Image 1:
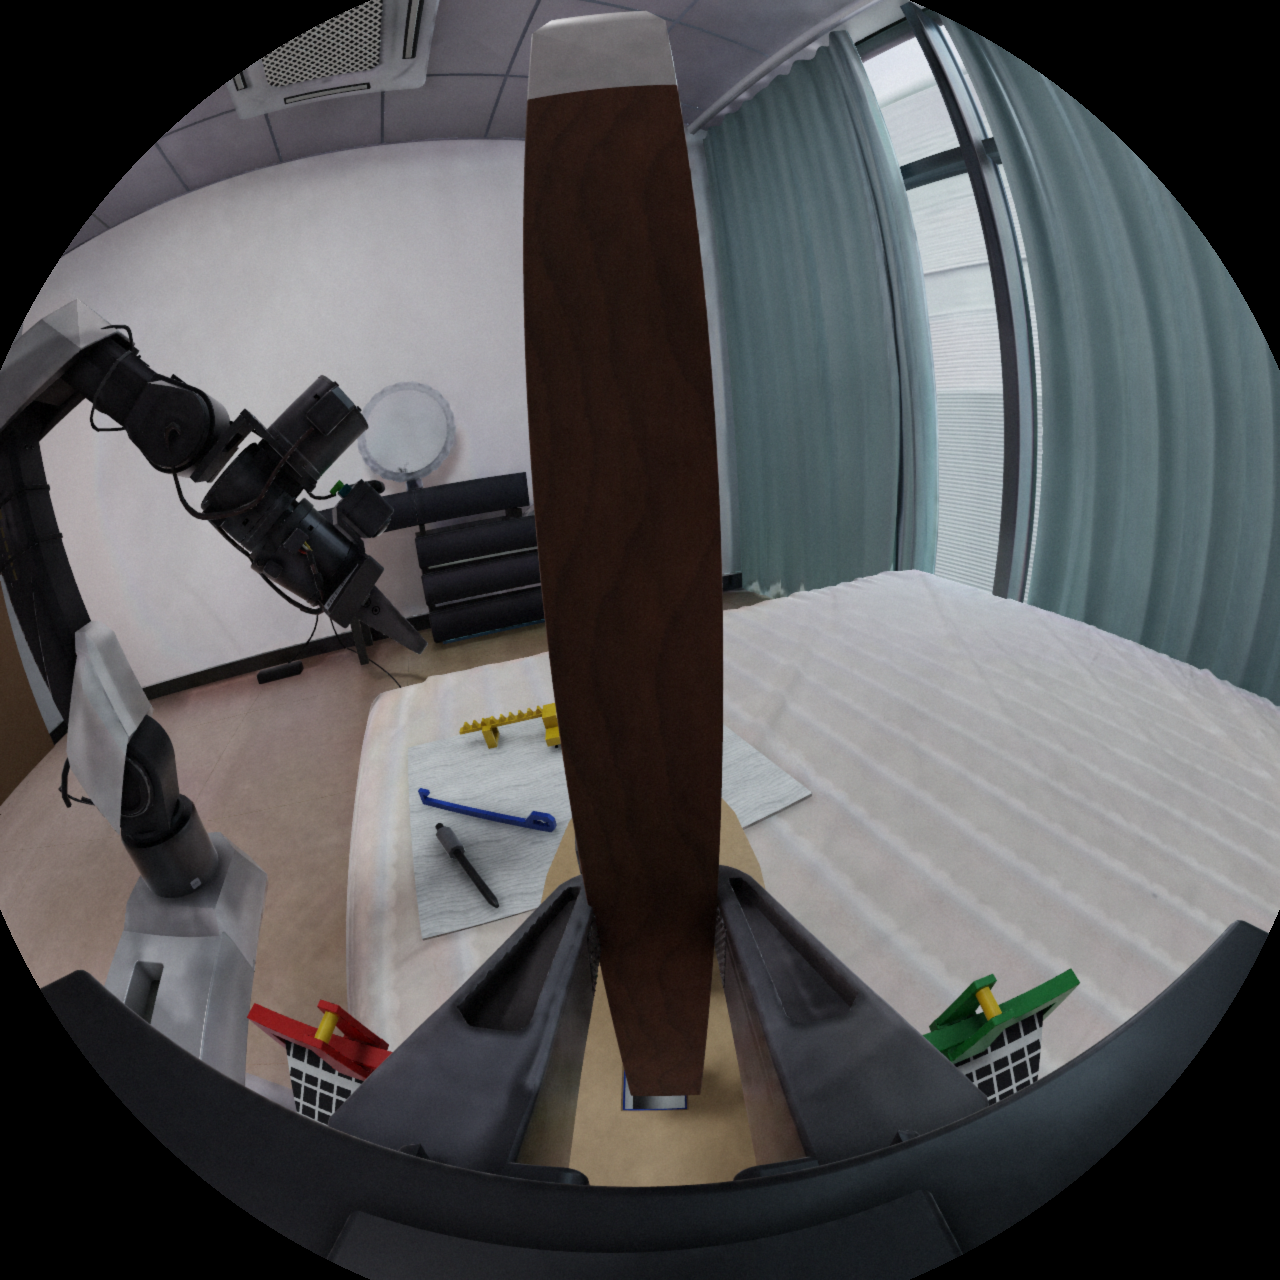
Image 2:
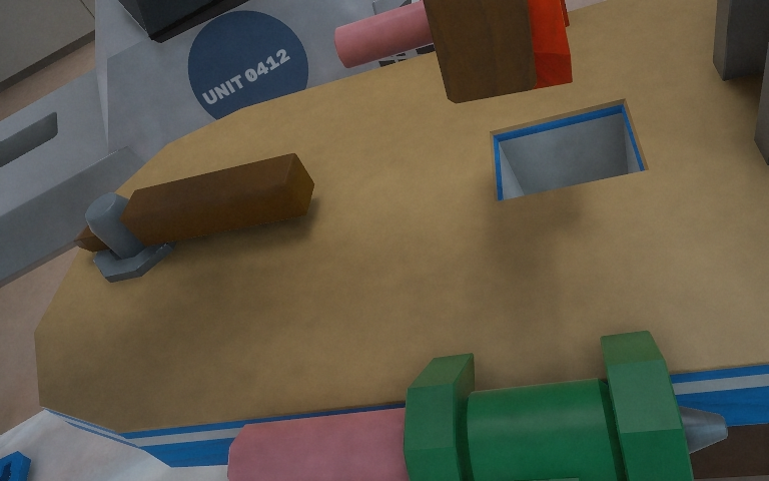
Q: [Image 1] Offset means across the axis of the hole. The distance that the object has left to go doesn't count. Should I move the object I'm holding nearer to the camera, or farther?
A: I should move it farther.

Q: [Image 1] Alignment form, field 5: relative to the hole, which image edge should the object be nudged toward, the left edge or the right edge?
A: Left edge

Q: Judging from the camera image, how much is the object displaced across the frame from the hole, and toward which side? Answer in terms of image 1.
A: 4.4 mm toward the right

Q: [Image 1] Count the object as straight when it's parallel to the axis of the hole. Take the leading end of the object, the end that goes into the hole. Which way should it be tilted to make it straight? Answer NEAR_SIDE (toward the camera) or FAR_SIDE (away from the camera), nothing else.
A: FAR_SIDE
